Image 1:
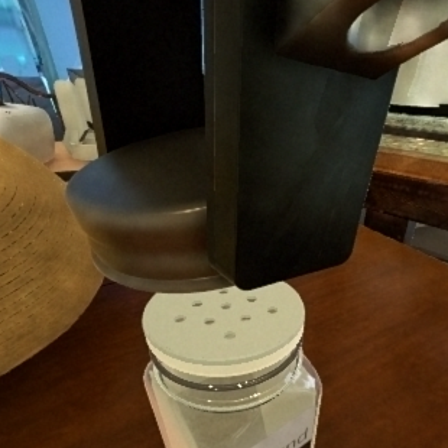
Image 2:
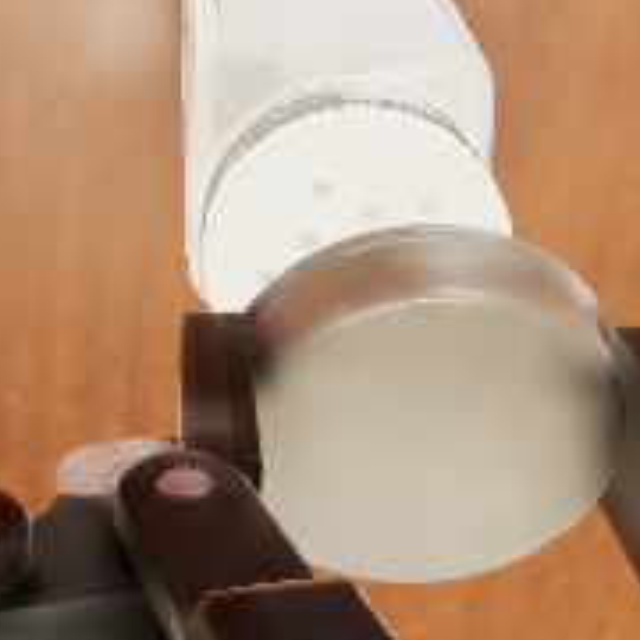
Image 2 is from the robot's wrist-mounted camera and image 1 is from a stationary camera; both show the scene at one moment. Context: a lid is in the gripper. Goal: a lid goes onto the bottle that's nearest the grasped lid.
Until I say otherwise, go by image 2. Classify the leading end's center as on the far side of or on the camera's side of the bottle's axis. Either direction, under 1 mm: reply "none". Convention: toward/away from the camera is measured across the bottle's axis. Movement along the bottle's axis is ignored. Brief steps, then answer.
Image 2: leading end at (411, 379), bottle at (358, 265)
Image 1: leading end at (213, 223), bottle at (225, 305)
Let g be the gap along the axis, d the offset away from image 2's camera, and s the offset to the right in image 2
s ≈ 2.5 mm
In image 2 it looks 14.1 mm out along the axis: 0.46 g + 0.89 d - 0.01 s = 14.1
In image 1 it looks 16.2 mm out along the axis: 0.83 g - 0.4 d - 0.38 s = 16.2
Solving: g = 22.7 mm, d = 4.2 mm
Final answer: Far side
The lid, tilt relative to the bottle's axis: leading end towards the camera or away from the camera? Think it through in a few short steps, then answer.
Leading end at (411, 379)
10 mm back along its center line: (425, 439)
If it were straight, that would be at (425, 427)
The difference has a component of 12.7 px away from the camera
At about 7.72 px/mm, that's 12.7 / 7.72 = 1.6 mm
Its tail end leans asin(1.6 / 10) = 9° that way, so its leading end points towards the camera
Final answer: Towards
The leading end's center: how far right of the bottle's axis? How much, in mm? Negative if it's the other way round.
+2.5
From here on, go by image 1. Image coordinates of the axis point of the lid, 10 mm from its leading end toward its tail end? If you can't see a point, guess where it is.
(199, 169)
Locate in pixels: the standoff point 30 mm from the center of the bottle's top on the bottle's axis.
(214, 176)
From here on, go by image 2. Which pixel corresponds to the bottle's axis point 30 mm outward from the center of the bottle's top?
(390, 388)
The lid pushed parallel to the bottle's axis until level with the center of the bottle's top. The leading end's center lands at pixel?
(385, 288)
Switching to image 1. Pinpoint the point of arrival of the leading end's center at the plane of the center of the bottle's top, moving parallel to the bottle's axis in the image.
(222, 317)
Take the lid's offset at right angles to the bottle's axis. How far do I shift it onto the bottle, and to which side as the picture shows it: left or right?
1.0 mm to the right
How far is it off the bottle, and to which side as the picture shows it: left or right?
1.0 mm to the left
